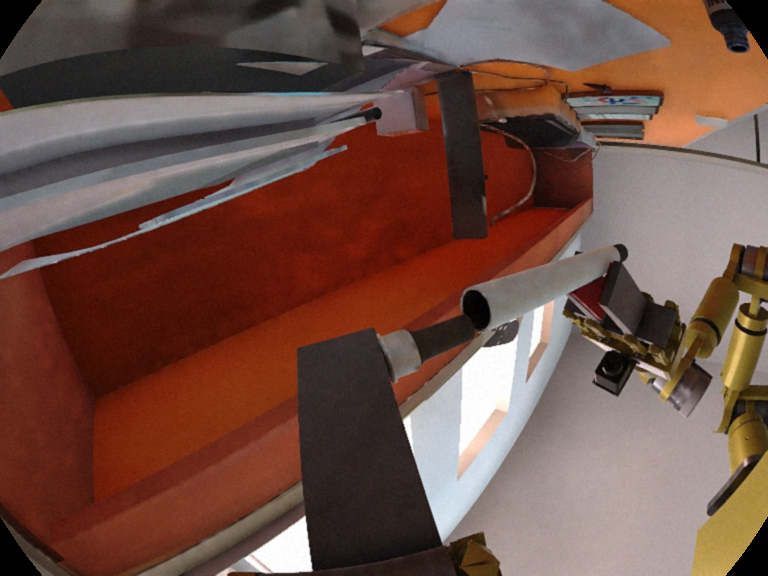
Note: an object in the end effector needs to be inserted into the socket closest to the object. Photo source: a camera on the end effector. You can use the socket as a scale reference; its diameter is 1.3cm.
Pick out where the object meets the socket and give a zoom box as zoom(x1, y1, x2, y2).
zoom(330, 230, 520, 420)
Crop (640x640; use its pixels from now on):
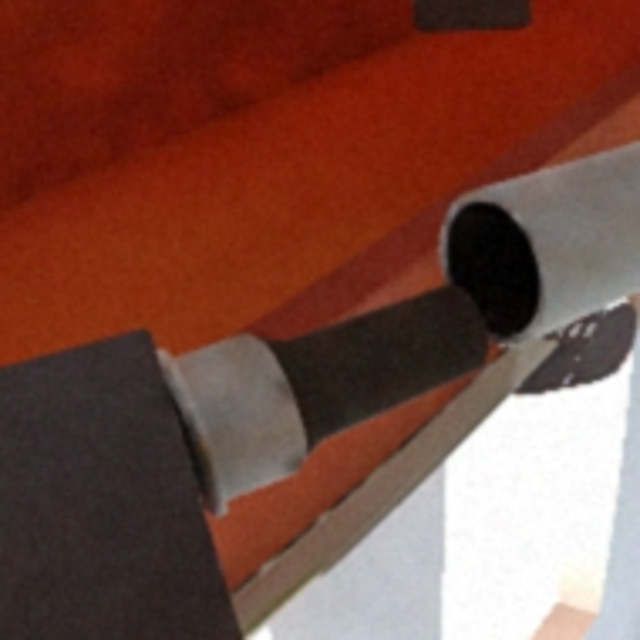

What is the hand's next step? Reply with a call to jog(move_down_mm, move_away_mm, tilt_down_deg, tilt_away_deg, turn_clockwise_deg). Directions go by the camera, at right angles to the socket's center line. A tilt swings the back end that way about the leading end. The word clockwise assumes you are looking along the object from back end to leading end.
jog(-3.9, 0.3, -1, -13, 0)

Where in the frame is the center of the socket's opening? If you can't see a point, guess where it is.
(490, 270)

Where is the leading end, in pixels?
(468, 324)

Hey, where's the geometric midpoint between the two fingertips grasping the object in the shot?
(42, 438)

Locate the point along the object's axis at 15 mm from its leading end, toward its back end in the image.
(318, 384)

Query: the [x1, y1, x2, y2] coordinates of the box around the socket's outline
[445, 201, 539, 336]

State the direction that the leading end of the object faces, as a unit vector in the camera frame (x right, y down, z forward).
[0.93, -0.31, 0.19]

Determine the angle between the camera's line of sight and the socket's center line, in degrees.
51 deg

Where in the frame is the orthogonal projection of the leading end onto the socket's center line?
(451, 284)

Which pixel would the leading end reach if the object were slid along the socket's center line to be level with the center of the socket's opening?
(506, 308)
